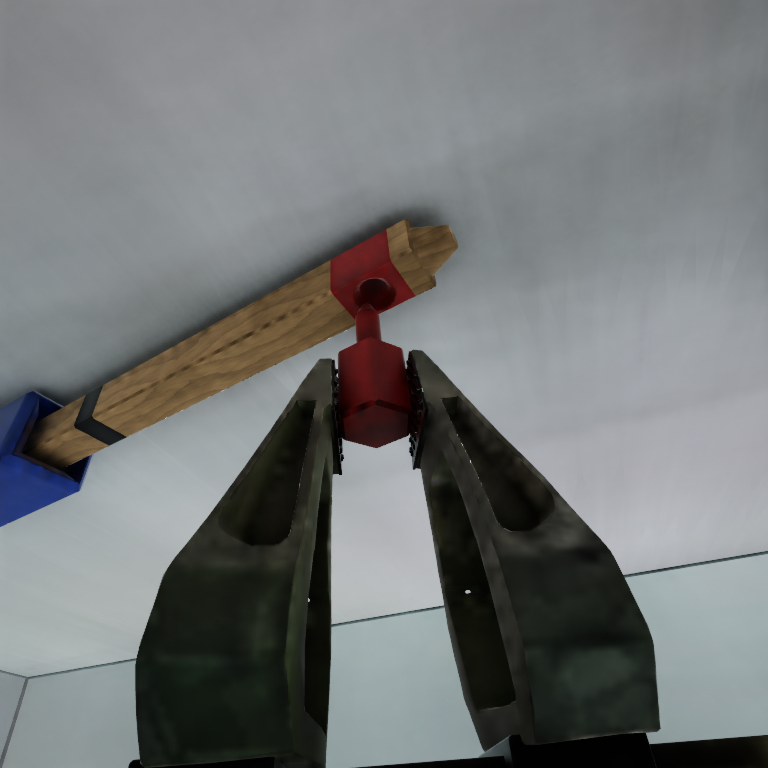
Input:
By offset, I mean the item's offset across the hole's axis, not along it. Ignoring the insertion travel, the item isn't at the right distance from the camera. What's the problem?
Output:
It's too far from the camera.
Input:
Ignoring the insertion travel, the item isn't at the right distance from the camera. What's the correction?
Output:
Bring it closer to the camera.
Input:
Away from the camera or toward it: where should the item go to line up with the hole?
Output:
Toward it
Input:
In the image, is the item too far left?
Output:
Yes
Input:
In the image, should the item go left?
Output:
No
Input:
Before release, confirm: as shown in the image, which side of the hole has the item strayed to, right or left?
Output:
Left
